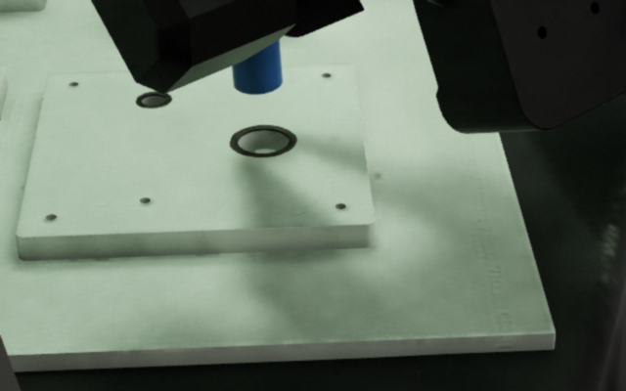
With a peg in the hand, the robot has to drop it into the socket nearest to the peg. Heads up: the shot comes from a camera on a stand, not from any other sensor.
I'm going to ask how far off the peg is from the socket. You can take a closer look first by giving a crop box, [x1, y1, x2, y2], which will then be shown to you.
[200, 30, 380, 210]
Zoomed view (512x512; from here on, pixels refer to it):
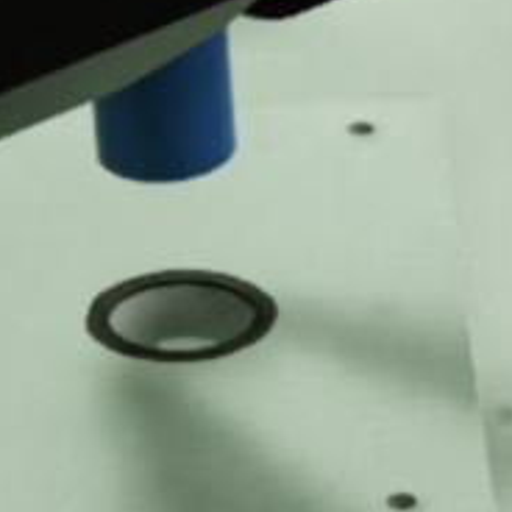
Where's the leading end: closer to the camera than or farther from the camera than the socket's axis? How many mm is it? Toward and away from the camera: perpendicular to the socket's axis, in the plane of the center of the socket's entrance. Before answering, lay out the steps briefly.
Leading end at [167, 153], socket at [181, 314]
Gap along the axis ≈ 23.4 mm
Pushed straight in, it lands at [173, 332]
Its miss has a component of 17.9 px closer to the camera
Scale that way ≈ 4.18 px/mm
Offset = 17.9 / 4.18 = 4.3 mm
Answer: closer, 4.3 mm
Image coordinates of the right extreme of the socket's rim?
[255, 311]
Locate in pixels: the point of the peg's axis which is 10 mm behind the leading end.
[160, 74]
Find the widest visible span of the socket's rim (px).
146 px
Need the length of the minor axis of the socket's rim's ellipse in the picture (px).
71 px
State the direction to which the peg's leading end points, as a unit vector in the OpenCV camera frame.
[0.06, 0.86, 0.50]
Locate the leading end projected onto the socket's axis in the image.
[175, 136]
